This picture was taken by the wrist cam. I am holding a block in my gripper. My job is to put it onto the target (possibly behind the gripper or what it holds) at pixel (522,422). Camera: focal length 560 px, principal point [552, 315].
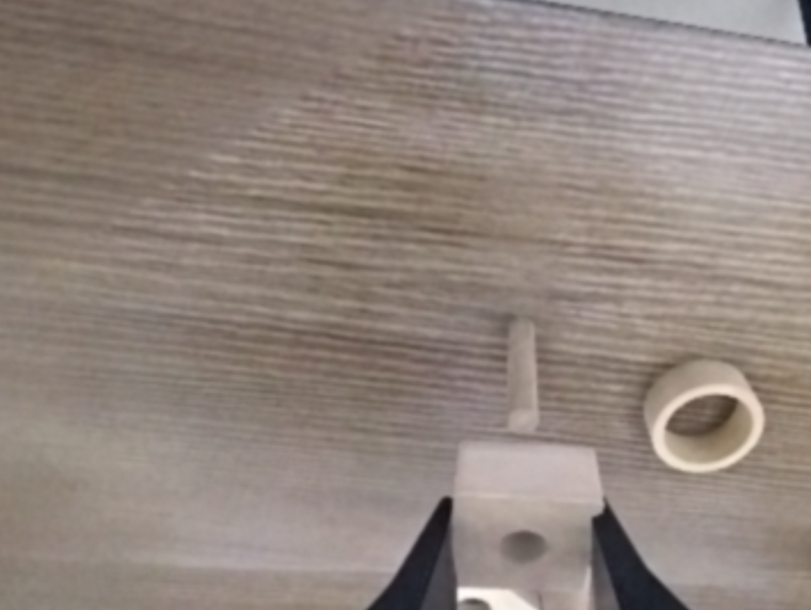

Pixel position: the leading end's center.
[522, 489]
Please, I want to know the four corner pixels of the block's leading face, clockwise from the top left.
[460, 438], [597, 447], [576, 534], [452, 529]
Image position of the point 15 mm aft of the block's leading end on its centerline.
[523, 545]
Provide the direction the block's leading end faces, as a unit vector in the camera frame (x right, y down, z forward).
[-0.07, -0.50, 0.87]
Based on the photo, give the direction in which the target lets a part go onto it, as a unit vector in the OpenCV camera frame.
[-0.05, -0.48, 0.87]
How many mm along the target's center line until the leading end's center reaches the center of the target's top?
24.3 mm
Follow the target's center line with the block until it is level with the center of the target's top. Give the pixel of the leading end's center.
[521, 421]
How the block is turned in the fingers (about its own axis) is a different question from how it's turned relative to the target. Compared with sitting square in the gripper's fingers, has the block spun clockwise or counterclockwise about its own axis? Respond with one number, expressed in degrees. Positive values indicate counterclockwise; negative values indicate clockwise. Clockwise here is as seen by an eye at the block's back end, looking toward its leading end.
-9.8
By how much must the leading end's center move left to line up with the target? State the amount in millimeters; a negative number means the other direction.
-0.2
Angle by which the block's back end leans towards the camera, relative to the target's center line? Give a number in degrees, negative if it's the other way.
-0.7
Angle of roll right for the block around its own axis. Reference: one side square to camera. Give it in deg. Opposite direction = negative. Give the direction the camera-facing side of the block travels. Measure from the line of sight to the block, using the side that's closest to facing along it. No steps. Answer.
+7.6
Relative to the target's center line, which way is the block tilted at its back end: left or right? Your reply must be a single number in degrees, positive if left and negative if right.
-0.7
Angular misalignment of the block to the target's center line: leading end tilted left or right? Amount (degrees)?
Left, 0.7 degrees
